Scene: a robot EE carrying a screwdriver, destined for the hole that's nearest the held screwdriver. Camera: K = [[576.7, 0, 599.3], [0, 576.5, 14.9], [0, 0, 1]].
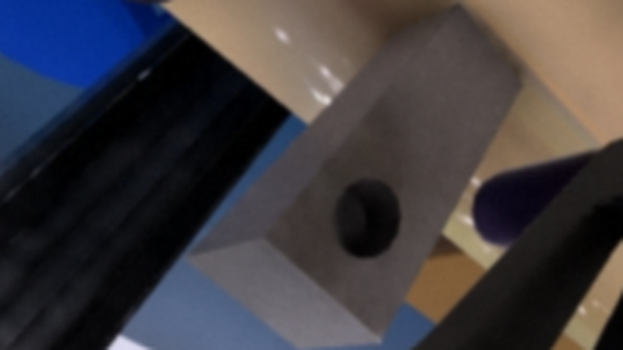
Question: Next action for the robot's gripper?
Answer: Swing the screwdriver's back end 5° away from the camera, pivoting on its leading end. Move the screwdriver 4 mm up in the image and 3 mm towards the camera. Then guide it straight in.
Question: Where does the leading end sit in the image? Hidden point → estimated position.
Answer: (493, 211)
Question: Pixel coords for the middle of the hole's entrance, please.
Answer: (368, 217)
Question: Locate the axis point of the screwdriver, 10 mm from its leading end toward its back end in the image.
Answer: (533, 203)
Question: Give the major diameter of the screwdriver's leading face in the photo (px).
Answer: 70 px
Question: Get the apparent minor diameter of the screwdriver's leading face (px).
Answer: 51 px
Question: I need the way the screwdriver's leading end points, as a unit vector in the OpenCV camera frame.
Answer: [-0.77, 0.32, 0.55]
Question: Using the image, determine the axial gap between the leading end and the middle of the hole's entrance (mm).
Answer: 31 mm
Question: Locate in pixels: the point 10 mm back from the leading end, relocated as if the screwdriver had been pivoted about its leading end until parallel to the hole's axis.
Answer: (537, 202)
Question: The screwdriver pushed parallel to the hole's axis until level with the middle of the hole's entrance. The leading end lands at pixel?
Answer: (383, 236)
